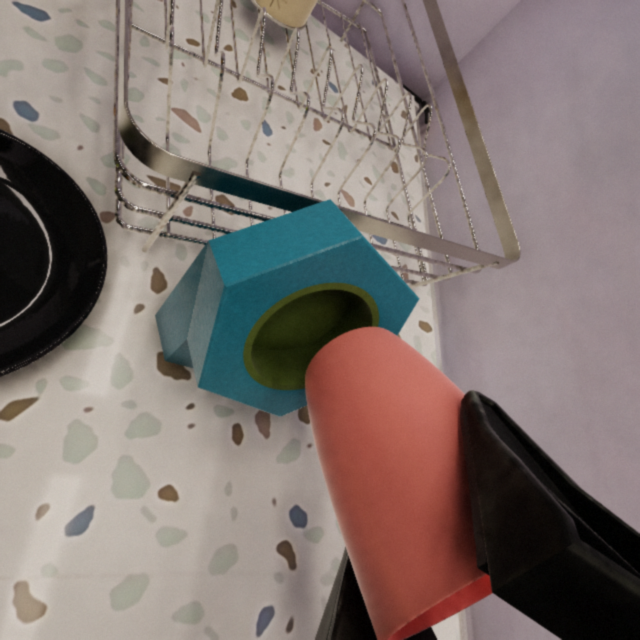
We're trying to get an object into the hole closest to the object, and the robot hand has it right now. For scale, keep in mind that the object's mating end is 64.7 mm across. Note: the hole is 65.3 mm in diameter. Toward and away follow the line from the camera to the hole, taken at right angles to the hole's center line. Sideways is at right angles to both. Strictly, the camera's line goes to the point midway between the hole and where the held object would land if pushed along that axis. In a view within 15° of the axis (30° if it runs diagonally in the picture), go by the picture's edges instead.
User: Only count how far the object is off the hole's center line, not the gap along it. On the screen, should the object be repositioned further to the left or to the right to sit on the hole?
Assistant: It should be repositioned further to the left.
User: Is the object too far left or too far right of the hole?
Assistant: right
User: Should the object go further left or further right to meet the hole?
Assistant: left
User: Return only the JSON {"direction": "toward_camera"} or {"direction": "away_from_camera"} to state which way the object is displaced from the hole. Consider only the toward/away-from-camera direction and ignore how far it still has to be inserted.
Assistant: {"direction": "away_from_camera"}
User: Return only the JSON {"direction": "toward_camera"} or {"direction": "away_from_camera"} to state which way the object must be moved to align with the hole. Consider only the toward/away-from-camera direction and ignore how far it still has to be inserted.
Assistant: {"direction": "toward_camera"}
